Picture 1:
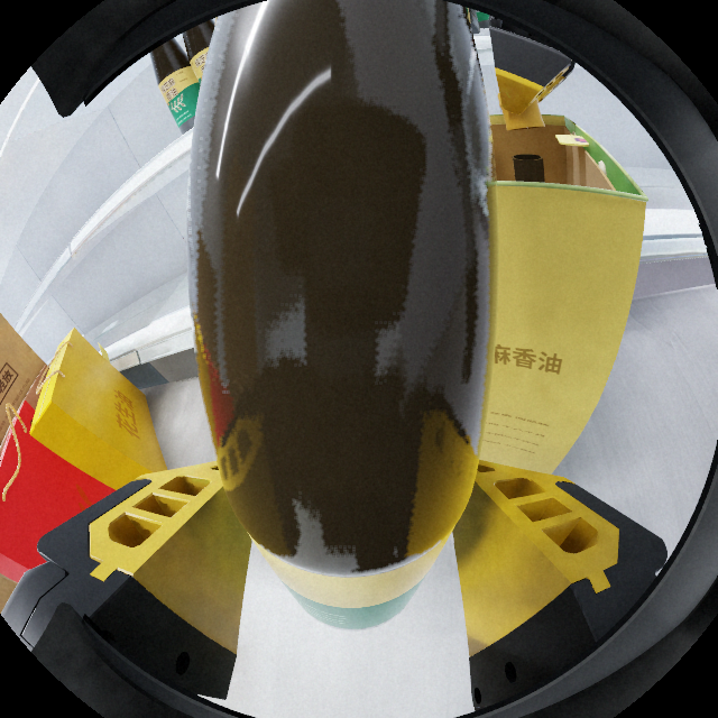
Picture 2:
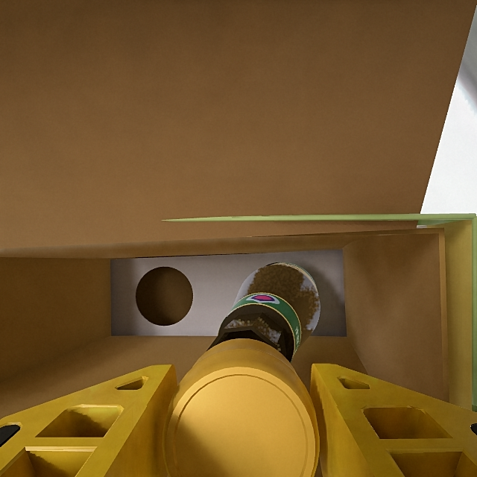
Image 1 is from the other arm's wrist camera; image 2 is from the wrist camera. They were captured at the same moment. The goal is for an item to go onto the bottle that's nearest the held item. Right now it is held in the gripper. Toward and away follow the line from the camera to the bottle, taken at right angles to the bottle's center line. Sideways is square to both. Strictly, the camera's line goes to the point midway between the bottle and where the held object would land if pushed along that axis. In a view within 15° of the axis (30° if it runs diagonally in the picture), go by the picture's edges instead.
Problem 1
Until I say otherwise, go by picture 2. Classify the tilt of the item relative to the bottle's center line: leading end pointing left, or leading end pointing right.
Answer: Left

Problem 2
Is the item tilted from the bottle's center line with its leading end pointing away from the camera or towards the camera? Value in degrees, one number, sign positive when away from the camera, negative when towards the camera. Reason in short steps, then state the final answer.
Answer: If it were straight, the item would be seen about 24° from end-on
It's seen about 14° from end-on
Its rear end leans 24 - 14 = 10° towards the camera, so its leading end points away from the camera
So: 10

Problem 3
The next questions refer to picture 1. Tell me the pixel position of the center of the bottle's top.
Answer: [527, 157]

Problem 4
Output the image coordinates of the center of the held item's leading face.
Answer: [525, 128]

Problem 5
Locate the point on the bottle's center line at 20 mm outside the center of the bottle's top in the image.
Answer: [524, 134]

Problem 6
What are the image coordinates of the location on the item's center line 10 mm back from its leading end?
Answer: [522, 117]

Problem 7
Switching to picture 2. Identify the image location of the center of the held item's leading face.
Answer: [242, 398]

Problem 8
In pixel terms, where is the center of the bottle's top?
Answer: [242, 364]

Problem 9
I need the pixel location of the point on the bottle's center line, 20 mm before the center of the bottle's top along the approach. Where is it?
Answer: [230, 383]

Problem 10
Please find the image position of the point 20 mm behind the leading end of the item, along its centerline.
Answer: [241, 421]

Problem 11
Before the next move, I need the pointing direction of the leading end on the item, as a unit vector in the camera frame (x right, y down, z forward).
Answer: [0.03, 0.16, 0.99]

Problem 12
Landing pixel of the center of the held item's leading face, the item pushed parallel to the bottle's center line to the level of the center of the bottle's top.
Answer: [255, 370]

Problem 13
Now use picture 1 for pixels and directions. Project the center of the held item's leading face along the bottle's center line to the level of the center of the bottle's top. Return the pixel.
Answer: [529, 155]

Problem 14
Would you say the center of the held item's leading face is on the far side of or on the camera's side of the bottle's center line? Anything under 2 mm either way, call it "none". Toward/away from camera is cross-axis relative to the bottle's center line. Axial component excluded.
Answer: Far side

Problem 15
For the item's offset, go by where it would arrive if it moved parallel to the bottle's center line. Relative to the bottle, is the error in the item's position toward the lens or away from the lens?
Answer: Away from the lens
